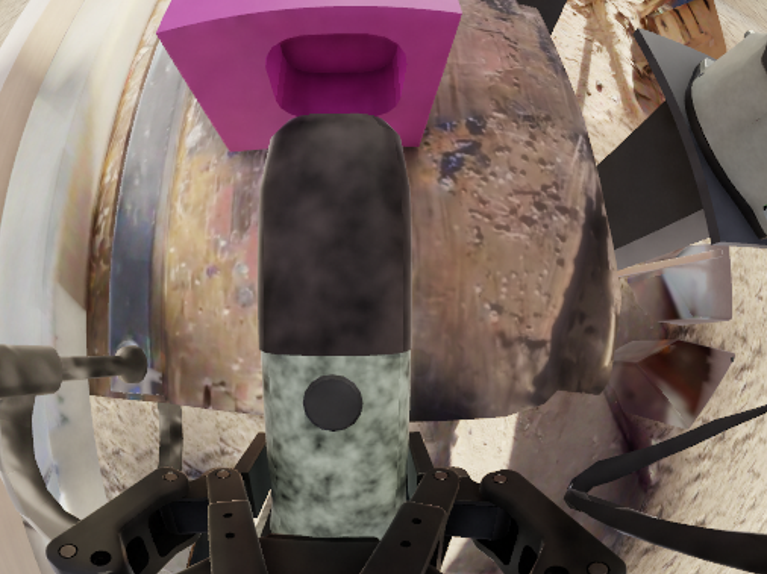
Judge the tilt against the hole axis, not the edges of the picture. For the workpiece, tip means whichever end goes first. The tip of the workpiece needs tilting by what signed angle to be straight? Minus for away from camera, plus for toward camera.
-8°
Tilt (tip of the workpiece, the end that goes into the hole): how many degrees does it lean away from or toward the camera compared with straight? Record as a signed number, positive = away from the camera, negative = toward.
-8°
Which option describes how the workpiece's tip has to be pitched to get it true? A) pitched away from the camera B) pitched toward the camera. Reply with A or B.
A
